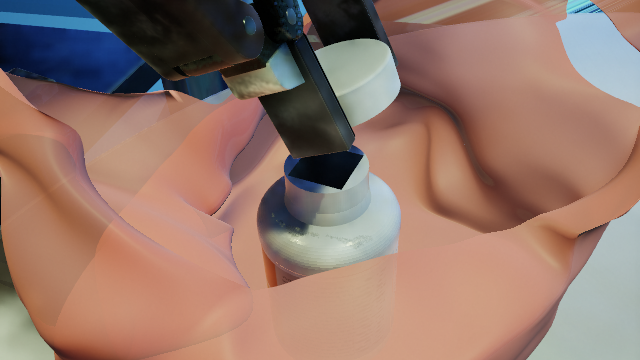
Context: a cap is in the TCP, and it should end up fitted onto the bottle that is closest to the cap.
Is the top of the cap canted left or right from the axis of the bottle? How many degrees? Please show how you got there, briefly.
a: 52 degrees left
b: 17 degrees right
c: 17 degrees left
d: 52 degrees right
Lower end at (343, 99)
10 mm back along its center line: (333, 73)
If it were straight, that would be at (342, 73)
The difference has a component of 9.2 px left
At about 3.09 px/mm, that's 9.2 / 3.09 = 3.0 mm
Its top leans asin(3.0 / 10) = 17° that way, so its lower end points right
Answer: c

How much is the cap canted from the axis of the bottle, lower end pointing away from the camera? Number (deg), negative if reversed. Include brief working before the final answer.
If it were straight, the cap would be seen about 58° from end-on
It's seen about 64° from end-on
Its top leans 64 - 58 = 6° away from the camera, so its lower end points toward the camera
Answer: -6

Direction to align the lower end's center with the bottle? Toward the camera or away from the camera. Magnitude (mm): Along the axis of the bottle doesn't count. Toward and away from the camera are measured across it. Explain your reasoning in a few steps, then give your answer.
Lower end at (343, 99), bottle at (326, 165)
Gap along the axis ≈ 27.7 mm
Pushed straight on, it lands at (344, 165)
Its miss has a component of 0.6 px toward the camera
Scale that way ≈ 1.71 px/mm
Offset = 0.6 / 1.71 = 0.4 mm
Answer: away, 0.4 mm

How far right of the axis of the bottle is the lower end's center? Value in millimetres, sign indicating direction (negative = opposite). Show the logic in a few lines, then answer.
Lower end at (343, 99), bottle at (326, 165)
Gap along the axis ≈ 27.7 mm
Pushed straight on, it lands at (344, 165)
Its miss has a component of 18.0 px right
Scale that way ≈ 2.76 px/mm
Offset = 18.0 / 2.76 = 6.5 mm
Answer: +6.5

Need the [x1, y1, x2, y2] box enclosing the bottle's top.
[283, 139, 369, 193]

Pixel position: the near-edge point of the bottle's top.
(326, 193)

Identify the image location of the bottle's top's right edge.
(369, 163)

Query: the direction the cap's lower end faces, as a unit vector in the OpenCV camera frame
[0.34, 0.77, 0.54]
